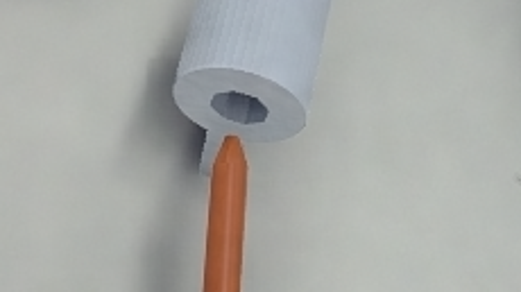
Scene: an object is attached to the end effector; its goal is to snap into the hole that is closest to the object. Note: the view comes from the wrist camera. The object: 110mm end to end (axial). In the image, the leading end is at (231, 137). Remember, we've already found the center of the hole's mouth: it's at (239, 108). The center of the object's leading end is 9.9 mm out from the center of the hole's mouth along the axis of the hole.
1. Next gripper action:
Tilt the object's tail end 9 degrees left and 6 degrees toward the camera, pivoting on its leading end. Move the object 6 mm away from the camera. Then slide it straight in.
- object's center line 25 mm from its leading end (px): (222, 269)
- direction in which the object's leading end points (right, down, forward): [0.06, -0.98, 0.20]
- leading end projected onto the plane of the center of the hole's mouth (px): (242, 91)
